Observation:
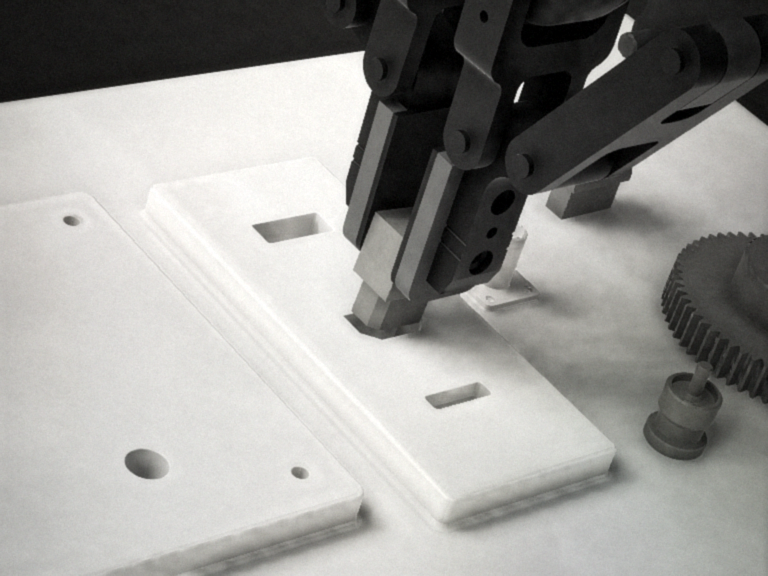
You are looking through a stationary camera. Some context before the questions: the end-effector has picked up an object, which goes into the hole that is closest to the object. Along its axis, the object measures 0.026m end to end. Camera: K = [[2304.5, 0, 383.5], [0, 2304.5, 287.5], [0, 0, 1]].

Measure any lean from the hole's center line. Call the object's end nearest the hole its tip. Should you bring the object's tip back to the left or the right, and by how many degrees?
The right, 3.2°
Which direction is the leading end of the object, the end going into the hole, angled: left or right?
left
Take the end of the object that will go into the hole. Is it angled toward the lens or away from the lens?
Toward the lens
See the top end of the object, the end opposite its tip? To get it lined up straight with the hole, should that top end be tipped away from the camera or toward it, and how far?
Toward the camera, 3.1 degrees.
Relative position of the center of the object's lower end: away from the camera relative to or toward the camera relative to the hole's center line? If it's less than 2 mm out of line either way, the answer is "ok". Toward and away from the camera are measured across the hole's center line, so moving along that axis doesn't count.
ok
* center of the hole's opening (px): [388, 320]
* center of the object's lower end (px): [388, 315]
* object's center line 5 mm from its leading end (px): [395, 298]
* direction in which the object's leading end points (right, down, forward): [-0.33, 0.80, 0.50]
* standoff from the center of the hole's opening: 1.2 mm
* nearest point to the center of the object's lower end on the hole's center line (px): [389, 316]
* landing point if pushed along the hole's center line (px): [387, 320]
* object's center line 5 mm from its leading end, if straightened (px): [394, 298]
